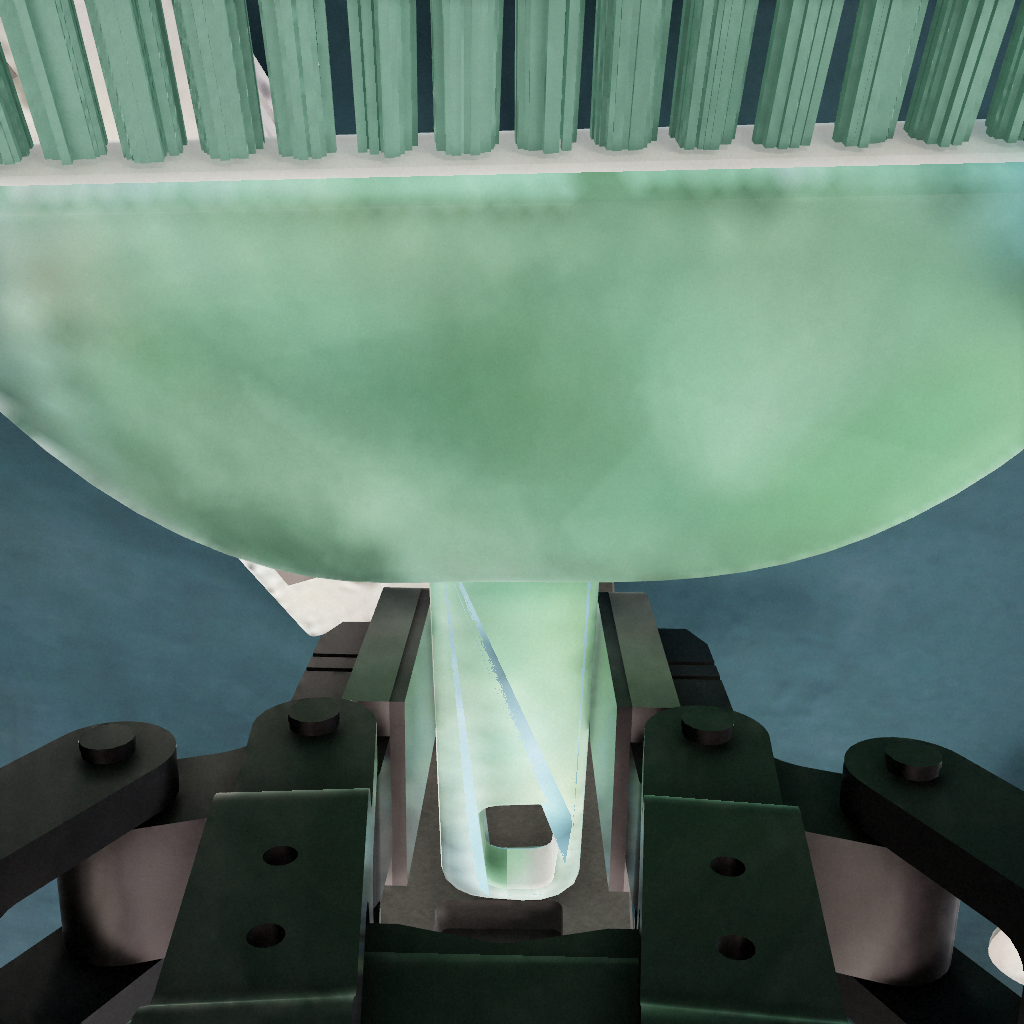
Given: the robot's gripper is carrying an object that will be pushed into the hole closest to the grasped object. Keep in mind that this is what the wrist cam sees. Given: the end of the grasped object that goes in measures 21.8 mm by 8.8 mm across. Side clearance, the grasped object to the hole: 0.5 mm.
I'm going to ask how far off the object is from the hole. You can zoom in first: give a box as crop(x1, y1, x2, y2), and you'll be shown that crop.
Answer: crop(280, 464, 840, 1024)
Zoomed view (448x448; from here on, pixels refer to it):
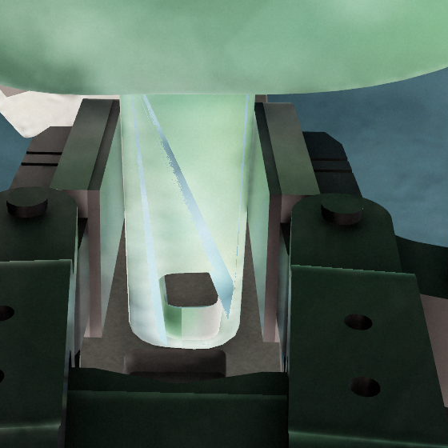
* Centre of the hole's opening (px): [174, 369]
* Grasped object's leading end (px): [186, 332]
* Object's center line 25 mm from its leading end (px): [187, 260]
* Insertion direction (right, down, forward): [0.02, 0.71, 0.70]
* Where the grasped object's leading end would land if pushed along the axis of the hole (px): [187, 376]
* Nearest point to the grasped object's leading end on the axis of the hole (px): [171, 325]

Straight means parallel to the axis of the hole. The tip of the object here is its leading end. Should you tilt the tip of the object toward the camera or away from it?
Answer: away

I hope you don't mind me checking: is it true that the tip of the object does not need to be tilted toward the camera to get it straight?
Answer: Yes

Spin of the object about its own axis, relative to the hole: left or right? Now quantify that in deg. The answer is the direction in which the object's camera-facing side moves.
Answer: 1 degree right

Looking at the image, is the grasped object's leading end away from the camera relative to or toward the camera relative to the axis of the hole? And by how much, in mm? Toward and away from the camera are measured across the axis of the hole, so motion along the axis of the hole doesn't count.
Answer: 2 mm toward

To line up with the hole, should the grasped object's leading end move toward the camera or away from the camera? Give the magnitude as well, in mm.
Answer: 2 mm away
